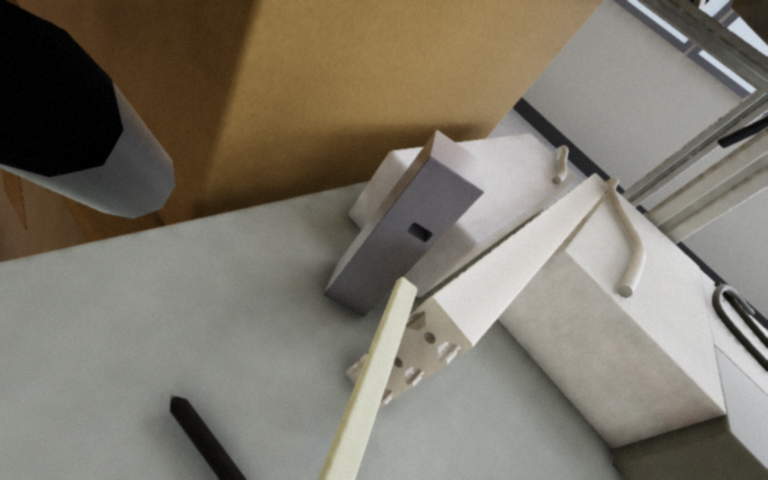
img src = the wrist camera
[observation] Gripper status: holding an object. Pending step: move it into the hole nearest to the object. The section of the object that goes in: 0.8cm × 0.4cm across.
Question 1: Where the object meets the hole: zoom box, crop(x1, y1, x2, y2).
crop(330, 170, 500, 340)
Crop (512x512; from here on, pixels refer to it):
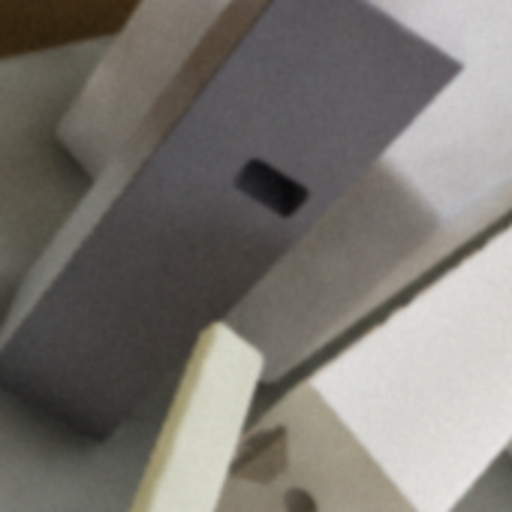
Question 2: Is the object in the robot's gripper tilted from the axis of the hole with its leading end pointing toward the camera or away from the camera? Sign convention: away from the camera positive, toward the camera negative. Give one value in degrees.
-3
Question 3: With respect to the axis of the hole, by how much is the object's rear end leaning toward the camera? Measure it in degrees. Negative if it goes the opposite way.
-3
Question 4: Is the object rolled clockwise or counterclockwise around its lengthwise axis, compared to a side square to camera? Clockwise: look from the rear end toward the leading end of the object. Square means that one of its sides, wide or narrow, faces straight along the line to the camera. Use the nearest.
clockwise
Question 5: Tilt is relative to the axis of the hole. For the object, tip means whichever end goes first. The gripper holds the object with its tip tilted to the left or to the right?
The tip is tilted to the right.
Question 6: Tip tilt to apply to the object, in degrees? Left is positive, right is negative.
+6°
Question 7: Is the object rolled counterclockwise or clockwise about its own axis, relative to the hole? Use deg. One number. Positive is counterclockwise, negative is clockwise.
-7
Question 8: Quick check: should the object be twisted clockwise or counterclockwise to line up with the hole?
counterclockwise
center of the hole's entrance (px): (271, 188)
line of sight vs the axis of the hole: 37 deg
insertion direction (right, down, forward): [0.20, -0.60, 0.78]
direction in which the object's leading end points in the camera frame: [0.30, -0.61, 0.73]
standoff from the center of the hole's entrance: 32 mm
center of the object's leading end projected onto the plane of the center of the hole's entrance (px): (265, 192)
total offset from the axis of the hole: 1 mm
